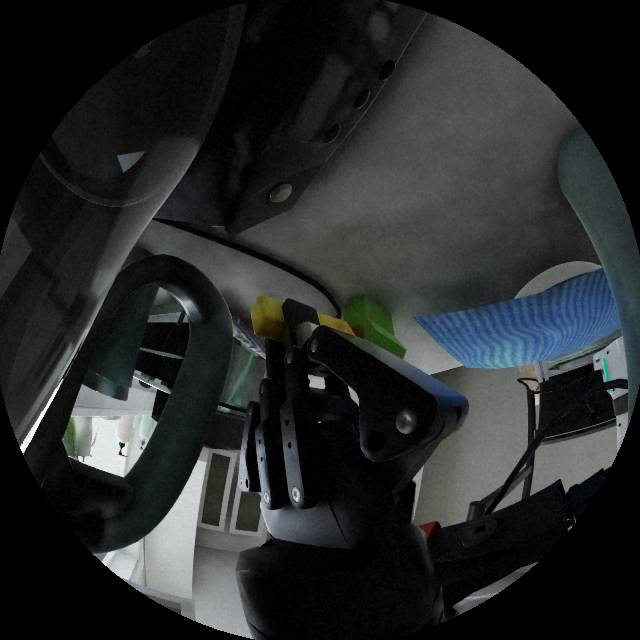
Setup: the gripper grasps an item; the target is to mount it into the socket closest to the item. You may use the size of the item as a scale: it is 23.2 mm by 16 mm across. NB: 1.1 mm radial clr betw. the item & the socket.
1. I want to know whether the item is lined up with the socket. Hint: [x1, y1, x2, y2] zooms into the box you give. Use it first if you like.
[240, 250, 380, 390]
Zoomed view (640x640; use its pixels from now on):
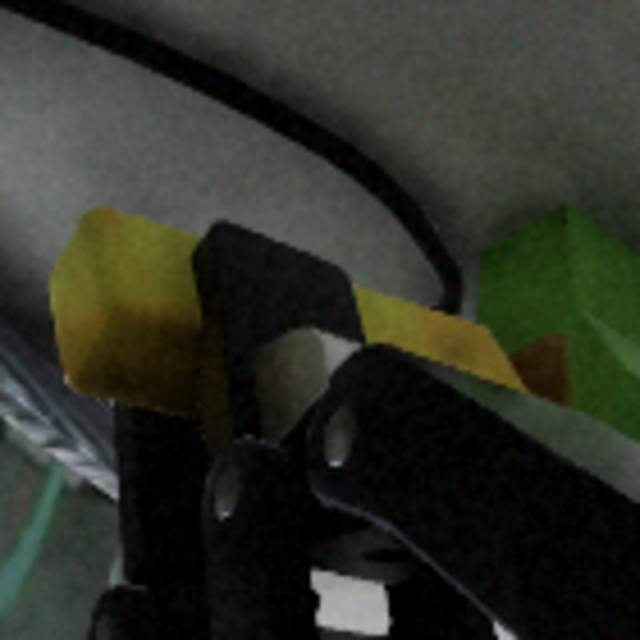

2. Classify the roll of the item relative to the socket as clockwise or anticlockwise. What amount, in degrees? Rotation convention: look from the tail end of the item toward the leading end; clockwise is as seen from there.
Anticlockwise, 25 degrees

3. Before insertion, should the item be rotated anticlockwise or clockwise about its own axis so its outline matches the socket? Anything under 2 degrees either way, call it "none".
Clockwise

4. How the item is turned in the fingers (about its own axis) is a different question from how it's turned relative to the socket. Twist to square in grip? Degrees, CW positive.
+8°

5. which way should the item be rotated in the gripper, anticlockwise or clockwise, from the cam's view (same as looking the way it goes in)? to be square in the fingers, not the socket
clockwise

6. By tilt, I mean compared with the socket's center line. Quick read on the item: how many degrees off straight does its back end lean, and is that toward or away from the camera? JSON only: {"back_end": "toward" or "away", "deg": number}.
{"back_end": "toward", "deg": 6}

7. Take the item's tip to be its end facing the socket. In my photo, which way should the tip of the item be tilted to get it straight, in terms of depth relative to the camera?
Toward the camera

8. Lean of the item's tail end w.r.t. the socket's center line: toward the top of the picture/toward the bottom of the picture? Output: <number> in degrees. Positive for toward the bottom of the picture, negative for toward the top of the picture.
10

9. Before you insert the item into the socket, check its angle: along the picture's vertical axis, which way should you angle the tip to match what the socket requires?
Down

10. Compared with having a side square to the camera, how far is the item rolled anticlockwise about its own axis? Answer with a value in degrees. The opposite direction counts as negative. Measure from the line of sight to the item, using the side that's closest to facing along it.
-35
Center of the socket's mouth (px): [523, 419]
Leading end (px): [491, 401]
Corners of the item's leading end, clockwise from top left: [490, 325], [548, 417], [492, 481], [440, 387]
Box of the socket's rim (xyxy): [483, 337, 565, 501]
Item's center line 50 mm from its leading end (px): [233, 335]
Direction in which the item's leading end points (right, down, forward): [0.78, 0.23, 0.59]
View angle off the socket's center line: 49 degrees
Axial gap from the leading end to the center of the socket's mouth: 9.3 mm
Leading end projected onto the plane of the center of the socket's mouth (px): [528, 421]
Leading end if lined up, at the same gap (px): [486, 399]
